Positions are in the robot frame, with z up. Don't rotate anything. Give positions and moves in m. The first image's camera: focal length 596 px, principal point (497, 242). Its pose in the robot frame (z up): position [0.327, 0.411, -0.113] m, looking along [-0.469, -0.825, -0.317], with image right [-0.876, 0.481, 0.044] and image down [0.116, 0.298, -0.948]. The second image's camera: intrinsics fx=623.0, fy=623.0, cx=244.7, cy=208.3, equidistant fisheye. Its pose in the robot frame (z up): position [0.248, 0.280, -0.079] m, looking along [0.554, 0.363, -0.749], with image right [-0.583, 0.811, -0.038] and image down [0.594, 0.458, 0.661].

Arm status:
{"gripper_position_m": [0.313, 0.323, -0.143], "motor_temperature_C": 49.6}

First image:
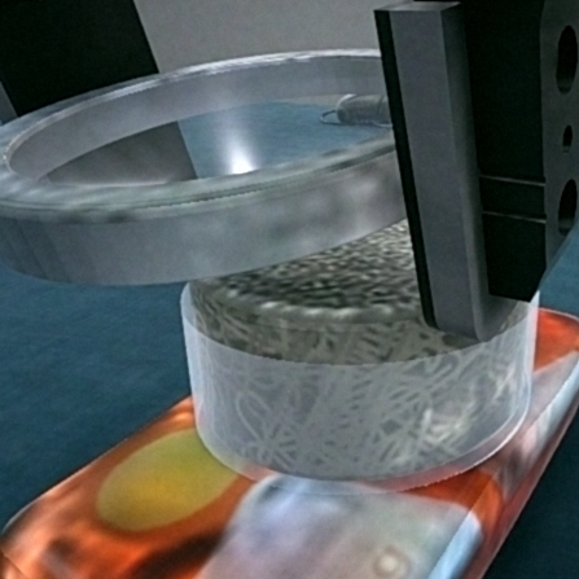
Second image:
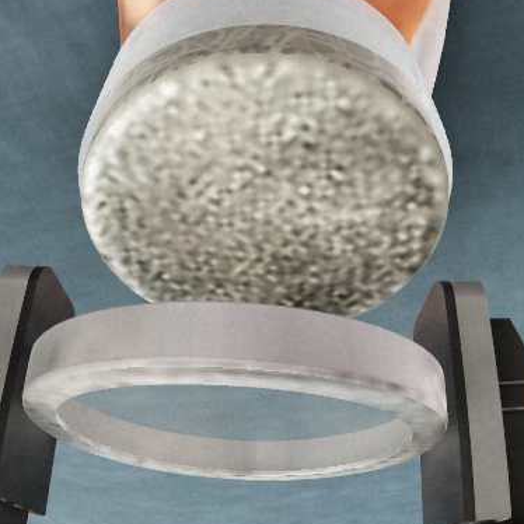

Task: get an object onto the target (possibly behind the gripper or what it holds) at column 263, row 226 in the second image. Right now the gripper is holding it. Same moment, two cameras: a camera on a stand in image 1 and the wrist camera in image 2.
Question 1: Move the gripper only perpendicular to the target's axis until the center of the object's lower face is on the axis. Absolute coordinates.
[0.296, 0.315, -0.143]

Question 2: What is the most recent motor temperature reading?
49.6 C

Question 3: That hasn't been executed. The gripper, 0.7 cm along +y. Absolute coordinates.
[0.313, 0.330, -0.143]
